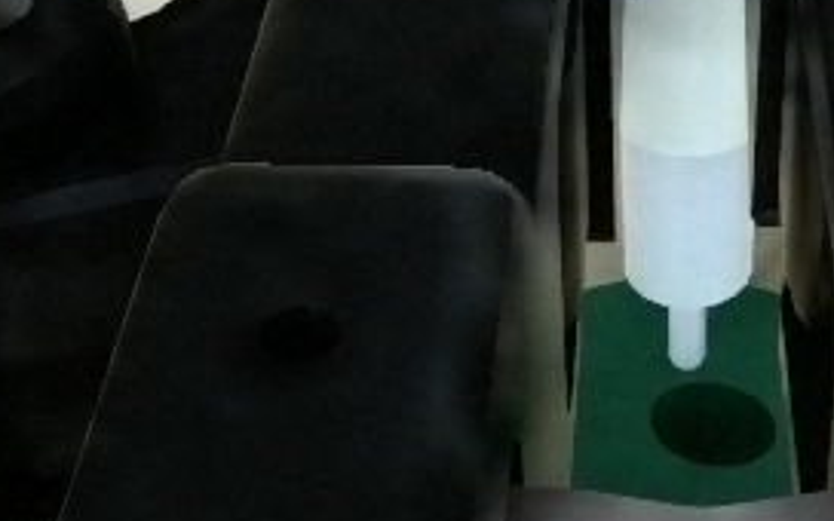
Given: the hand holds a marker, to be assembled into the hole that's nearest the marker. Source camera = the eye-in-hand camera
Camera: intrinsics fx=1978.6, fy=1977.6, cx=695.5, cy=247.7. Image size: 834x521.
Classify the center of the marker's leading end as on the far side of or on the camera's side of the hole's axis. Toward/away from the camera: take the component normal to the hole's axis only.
far side
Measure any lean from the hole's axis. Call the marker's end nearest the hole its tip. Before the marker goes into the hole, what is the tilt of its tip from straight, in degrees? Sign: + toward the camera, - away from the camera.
-6°
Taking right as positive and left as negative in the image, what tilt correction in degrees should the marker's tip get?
-7°
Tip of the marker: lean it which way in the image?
Left
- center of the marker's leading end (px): [687, 365]
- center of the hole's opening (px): [713, 423]
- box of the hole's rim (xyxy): [649, 381, 776, 467]
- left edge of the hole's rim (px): [649, 411]
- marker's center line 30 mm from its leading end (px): [689, 52]
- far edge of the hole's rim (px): [719, 383]
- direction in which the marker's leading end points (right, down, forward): [-0.01, 0.76, 0.65]
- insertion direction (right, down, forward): [-0.13, 0.81, 0.58]
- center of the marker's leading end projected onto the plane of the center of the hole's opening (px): [680, 406]
